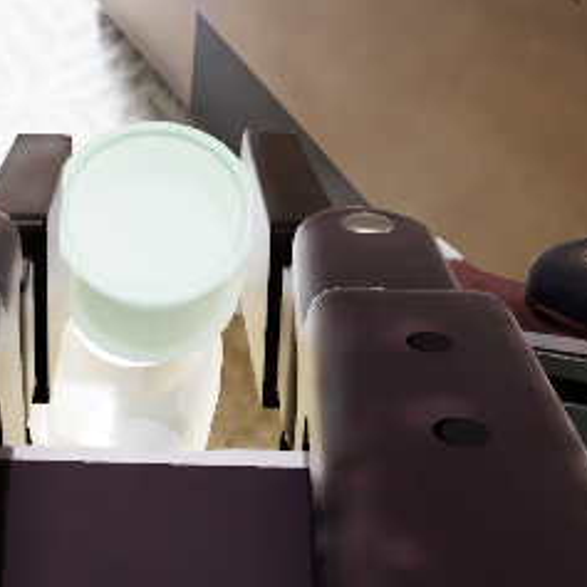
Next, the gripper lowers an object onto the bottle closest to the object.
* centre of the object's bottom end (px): [150, 280]
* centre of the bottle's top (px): [135, 306]
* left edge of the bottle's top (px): [69, 304]
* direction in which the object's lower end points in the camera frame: [0.04, 0.40, 0.92]
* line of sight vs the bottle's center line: 26°
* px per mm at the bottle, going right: 6.9
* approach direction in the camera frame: [0.04, 0.45, 0.89]
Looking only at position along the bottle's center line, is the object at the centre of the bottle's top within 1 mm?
no
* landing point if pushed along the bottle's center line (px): [149, 305]
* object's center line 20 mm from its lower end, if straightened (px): [154, 201]
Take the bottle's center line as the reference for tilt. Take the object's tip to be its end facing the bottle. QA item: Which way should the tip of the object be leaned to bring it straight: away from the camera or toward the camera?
The tip should be leaned 4° toward the camera.
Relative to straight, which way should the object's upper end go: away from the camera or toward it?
Its upper end should go away from the camera.
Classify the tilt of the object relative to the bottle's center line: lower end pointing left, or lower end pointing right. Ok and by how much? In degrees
0°
